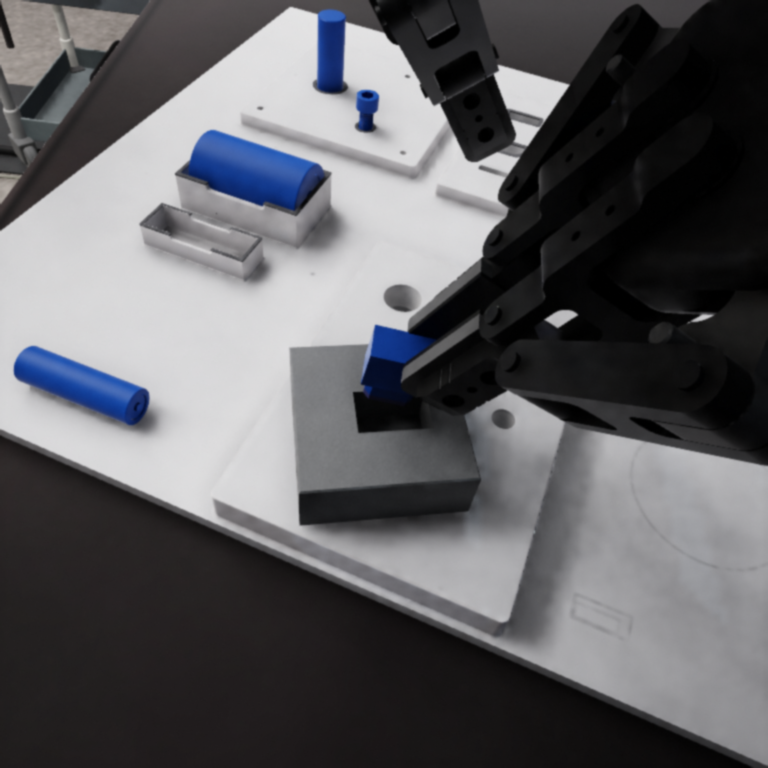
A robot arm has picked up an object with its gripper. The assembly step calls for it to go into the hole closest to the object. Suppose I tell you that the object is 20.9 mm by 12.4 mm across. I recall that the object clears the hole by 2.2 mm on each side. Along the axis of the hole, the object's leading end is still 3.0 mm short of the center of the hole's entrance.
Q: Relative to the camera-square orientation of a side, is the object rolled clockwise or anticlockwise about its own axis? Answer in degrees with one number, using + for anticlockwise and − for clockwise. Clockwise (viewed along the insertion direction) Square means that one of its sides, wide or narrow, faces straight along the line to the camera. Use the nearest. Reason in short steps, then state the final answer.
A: Across its lower end, its midline runs from [363, 387] to [411, 397]
Square to the camera, that would run from [365, 383] to [410, 401]
So it's rolled about 12° anticlockwise
Answer: +12
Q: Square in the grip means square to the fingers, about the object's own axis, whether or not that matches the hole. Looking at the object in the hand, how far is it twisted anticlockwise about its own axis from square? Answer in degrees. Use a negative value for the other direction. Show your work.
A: Across its lower end, its midline runs from [363, 387] to [411, 397]
Square in the fingers, that would run from [363, 387] to [411, 397]
So it's rolled about 0°
Answer: 0
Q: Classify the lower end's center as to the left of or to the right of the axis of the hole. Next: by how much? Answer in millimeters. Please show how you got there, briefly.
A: Lower end at [387, 392], hole at [392, 409]
Gap along the axis ≈ 3.0 mm
Pushed straight in, it lands at [386, 397]
Its miss has a component of 8.0 px to the left
Scale that way ≈ 2.94 px/mm
Offset = 8.0 / 2.94 = 2.7 mm
Answer: left, 2.7 mm
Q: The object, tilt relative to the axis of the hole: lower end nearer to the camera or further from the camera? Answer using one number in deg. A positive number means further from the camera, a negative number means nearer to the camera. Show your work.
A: If it were straight, the object would be seen about 38° from end-on
It's seen about 35° from end-on
Its upper end leans 38 - 35 = 3° nearer to the camera, so its lower end points further from the camera
Answer: +3
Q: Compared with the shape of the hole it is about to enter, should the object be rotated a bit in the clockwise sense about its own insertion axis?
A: No
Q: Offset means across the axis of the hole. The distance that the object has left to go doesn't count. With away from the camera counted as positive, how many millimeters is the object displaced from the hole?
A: 4.6 mm
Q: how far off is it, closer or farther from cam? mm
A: farther, 4.6 mm
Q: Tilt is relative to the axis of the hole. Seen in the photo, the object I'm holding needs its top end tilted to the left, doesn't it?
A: Yes
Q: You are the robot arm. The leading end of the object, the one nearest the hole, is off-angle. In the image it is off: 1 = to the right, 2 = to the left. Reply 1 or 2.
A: 2
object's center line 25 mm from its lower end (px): [405, 348]
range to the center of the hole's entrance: 22.0 cm
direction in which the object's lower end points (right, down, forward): [-0.21, 0.55, 0.81]
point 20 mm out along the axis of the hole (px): [399, 372]
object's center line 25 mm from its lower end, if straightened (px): [395, 343]
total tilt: 8°
